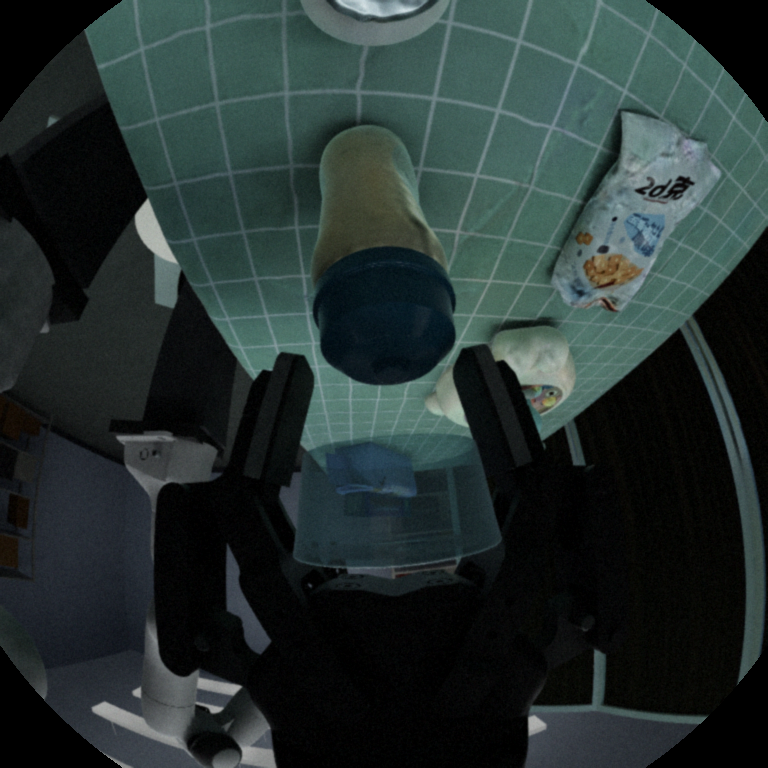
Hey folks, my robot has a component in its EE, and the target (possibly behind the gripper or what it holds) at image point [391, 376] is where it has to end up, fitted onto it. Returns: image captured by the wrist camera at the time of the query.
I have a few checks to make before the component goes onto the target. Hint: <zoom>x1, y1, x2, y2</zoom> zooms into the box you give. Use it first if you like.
<zoom>310, 330, 600, 620</zoom>
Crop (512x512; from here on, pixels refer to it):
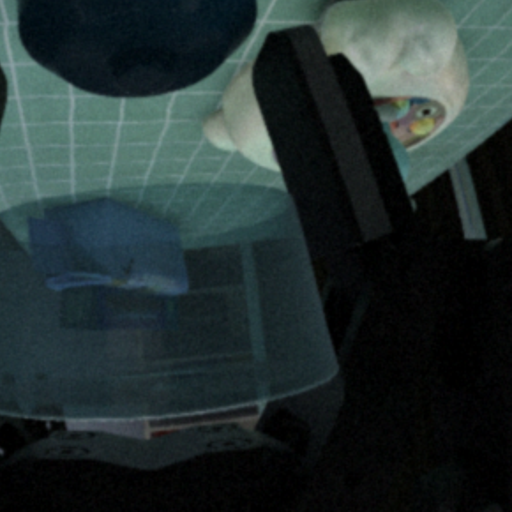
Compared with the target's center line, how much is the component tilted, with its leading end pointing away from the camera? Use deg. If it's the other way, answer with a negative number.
-4
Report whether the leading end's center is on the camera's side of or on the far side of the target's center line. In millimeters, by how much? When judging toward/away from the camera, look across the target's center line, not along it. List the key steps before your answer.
Leading end at (141, 222), target at (144, 81)
Gap along the axis ≈ 23.4 mm
Pushed straight on, it lands at (129, 89)
Its miss has a component of 6.7 px away from the camera
Scale that way ≈ 2.73 px/mm
Offset = 6.7 / 2.73 = 2.5 mm
So: far side, 2.5 mm
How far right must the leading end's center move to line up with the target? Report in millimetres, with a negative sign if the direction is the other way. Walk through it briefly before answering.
Leading end at (141, 222), target at (144, 81)
Gap along the axis ≈ 23.4 mm
Pushed straight on, it lands at (129, 89)
Its miss has a component of 14.7 px left
Scale that way ≈ 5.87 px/mm
Offset = 14.7 / 5.87 = 2.5 mm
So: 2.5
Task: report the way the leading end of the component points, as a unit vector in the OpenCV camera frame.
[-0.07, -0.92, 0.39]
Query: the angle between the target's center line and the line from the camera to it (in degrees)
62°
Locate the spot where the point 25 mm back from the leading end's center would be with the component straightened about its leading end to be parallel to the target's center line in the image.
(154, 382)
